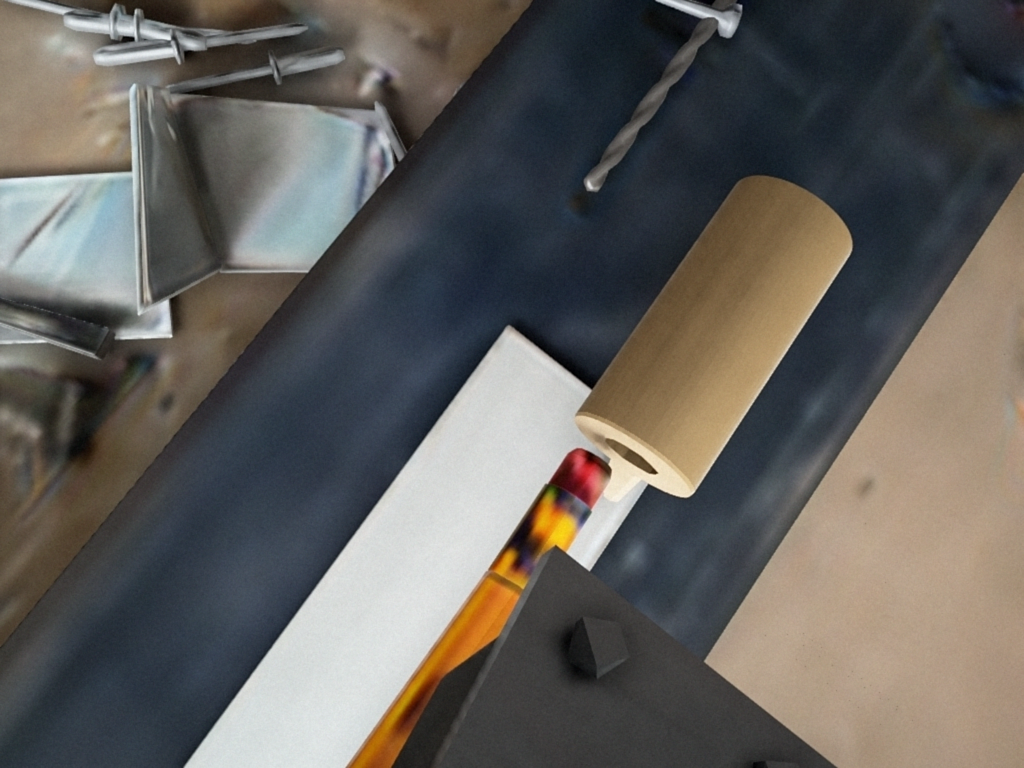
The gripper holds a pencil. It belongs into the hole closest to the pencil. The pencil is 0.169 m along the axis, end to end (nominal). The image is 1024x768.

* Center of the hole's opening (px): (631,456)
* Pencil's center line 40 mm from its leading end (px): (437,687)
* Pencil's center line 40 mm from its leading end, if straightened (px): (439,686)
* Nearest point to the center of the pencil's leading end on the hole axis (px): (619,473)
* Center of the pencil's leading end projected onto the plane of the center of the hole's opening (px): (606,442)
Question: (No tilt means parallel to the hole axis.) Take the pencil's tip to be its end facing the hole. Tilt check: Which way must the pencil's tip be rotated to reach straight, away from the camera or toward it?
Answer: The tip must be rotated 5.8° toward the camera.
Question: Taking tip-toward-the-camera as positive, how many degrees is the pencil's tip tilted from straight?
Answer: -5.8 degrees
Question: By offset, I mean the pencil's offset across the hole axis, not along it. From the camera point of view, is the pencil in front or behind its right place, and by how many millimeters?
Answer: Behind, 2 mm
